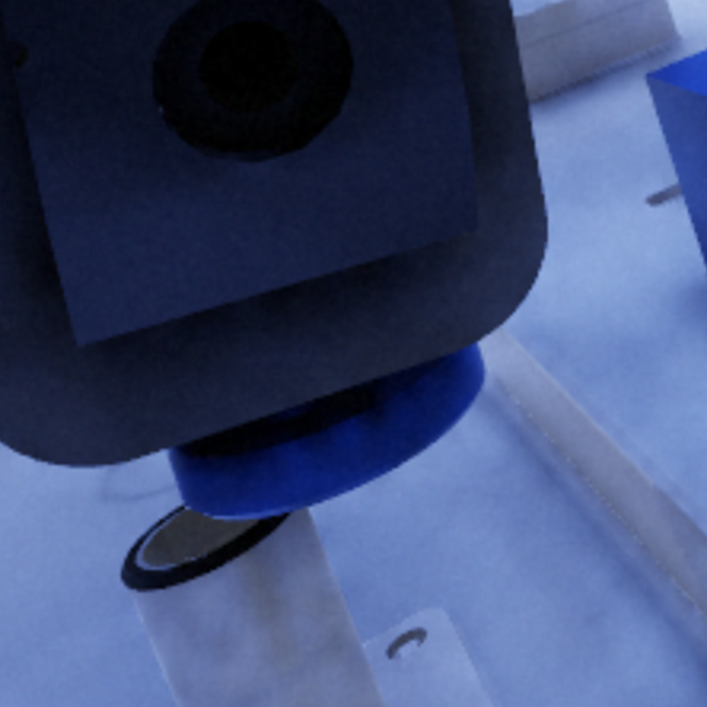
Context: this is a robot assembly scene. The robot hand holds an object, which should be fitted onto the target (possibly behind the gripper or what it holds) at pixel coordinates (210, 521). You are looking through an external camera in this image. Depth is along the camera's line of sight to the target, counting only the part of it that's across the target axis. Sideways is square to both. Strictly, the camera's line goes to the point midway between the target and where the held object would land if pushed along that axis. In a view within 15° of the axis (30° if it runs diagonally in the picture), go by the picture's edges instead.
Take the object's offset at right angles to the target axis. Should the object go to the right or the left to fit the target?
It should go to the left.
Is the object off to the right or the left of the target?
It's off to the right.
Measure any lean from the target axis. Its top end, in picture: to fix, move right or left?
left
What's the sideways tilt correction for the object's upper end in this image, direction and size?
Left, 3°
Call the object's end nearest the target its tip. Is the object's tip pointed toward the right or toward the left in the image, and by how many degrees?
Toward the left, 3°
